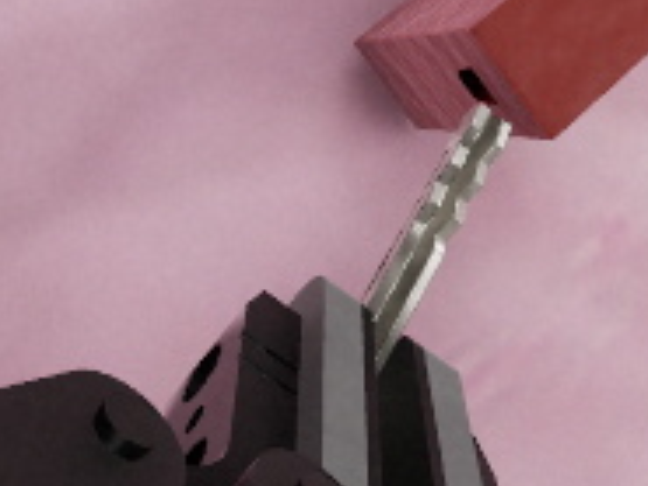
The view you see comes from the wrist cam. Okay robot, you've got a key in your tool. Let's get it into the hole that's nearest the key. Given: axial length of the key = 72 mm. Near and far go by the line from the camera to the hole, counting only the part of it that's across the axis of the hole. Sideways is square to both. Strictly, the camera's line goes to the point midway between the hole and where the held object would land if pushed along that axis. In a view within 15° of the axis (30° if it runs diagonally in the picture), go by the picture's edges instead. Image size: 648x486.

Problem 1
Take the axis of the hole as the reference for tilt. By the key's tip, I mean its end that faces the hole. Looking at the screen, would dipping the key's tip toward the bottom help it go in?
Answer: Yes
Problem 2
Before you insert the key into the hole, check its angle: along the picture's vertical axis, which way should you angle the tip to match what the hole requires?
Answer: Down
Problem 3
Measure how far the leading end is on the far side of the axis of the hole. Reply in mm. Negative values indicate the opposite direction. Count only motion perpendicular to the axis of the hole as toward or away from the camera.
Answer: -7.3
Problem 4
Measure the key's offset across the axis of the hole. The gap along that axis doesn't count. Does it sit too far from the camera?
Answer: No.
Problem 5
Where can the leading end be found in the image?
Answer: (490, 112)
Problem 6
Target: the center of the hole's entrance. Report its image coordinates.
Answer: (475, 86)
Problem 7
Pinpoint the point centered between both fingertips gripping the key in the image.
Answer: (331, 420)
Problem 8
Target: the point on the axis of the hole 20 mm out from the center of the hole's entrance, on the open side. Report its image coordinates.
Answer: (355, 189)
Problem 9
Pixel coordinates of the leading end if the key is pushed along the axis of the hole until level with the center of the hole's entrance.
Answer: (506, 97)
